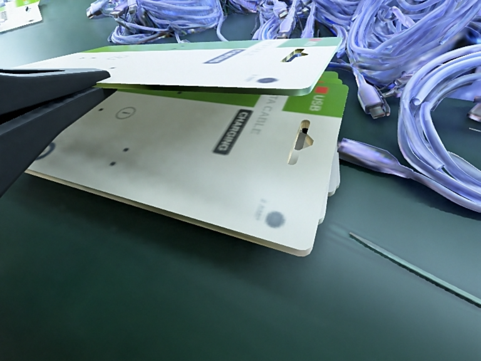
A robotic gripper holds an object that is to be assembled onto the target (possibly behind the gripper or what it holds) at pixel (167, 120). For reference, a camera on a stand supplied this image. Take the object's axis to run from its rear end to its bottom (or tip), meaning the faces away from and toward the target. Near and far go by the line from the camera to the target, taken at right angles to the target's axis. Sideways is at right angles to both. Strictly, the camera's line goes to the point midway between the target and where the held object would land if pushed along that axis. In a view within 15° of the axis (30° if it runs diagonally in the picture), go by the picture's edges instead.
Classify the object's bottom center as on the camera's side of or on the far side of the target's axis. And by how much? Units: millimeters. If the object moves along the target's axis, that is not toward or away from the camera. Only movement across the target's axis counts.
28 mm to the far side

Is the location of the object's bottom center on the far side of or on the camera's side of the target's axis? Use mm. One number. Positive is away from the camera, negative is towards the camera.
28

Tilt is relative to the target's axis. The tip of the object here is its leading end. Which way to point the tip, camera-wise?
Away from the camera.
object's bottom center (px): x=161, y=60
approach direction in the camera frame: [0.12, 0.65, 0.75]
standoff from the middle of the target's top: 20 mm
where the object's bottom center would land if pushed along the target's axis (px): x=172, y=92
